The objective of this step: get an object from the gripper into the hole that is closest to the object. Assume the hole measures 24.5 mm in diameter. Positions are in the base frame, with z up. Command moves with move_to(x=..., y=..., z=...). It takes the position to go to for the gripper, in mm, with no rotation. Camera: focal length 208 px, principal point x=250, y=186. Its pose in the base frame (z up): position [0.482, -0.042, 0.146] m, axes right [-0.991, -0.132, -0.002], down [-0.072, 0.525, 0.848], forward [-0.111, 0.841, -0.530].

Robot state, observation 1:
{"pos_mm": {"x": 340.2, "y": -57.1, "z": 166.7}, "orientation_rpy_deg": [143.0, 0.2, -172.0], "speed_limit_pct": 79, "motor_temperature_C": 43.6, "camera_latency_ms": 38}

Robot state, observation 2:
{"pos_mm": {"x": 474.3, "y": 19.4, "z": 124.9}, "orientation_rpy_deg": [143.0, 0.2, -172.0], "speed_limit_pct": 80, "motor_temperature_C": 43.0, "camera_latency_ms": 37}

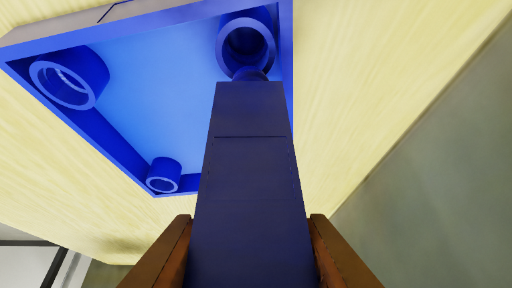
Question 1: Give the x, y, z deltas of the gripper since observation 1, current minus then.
{"x": 134.1, "y": 76.5, "z": -41.8}
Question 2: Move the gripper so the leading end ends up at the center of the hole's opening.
move_to(x=478.2, y=5.4, z=122.0)
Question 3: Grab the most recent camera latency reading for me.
37 ms
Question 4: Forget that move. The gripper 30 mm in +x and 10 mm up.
move_to(x=504.3, y=19.4, z=134.9)
